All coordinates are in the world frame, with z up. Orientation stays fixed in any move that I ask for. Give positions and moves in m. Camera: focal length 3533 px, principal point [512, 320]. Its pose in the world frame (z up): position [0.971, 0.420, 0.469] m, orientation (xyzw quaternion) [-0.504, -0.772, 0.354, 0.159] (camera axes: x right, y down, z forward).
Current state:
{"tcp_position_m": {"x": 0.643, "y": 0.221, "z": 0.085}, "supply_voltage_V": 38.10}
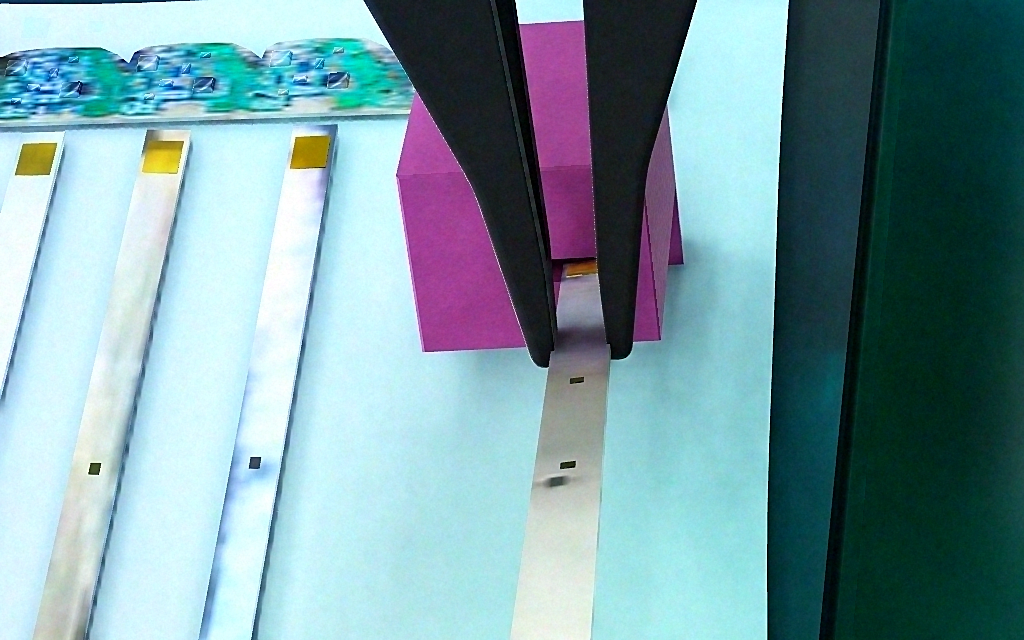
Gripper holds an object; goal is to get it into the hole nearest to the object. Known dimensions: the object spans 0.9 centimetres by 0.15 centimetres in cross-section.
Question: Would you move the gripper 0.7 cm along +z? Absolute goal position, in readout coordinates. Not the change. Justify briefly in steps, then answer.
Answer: Now at {"x": 0.643, "y": 0.221, "z": 0.085}
Move by {"x": 0.000, "y": 0.000, "z": 0.007}
x: 0.643 + 0.000 = 0.643
y: 0.221 + 0.000 = 0.221
z: 0.085 + 0.007 = 0.092
Answer: {"x": 0.643, "y": 0.221, "z": 0.092}
